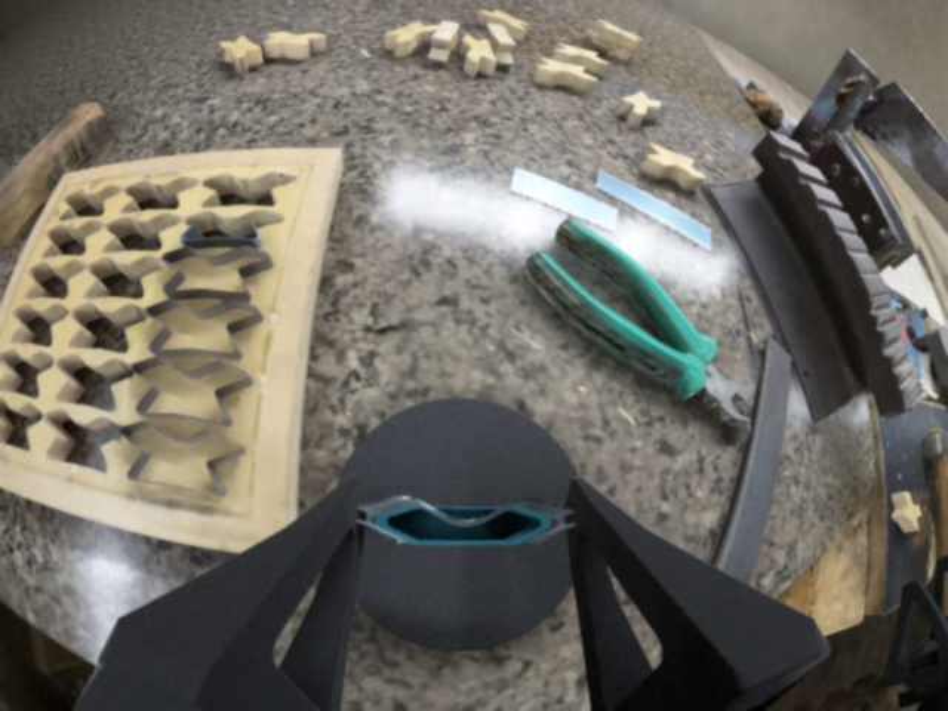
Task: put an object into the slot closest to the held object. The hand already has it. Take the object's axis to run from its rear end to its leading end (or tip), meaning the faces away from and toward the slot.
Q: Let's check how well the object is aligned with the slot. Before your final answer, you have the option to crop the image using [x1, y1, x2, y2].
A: [300, 330, 640, 670]
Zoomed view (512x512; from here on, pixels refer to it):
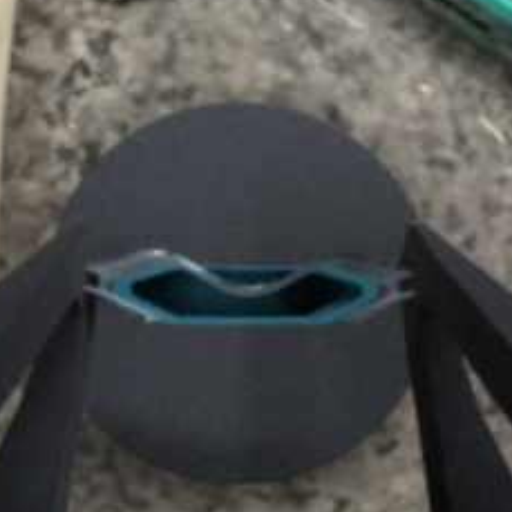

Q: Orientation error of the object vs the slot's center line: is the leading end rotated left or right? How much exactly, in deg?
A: 9° right

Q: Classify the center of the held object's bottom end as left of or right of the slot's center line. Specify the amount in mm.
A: 6 mm left

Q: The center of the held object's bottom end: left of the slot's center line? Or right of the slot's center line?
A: left

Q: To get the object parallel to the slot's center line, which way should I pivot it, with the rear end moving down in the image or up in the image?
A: down

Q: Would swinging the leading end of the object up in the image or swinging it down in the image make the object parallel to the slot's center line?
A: up
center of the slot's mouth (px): [249, 295]
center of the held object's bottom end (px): [248, 295]
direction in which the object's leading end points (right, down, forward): [-0.03, 0.45, 0.89]
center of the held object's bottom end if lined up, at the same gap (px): [276, 301]
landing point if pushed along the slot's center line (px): [226, 290]
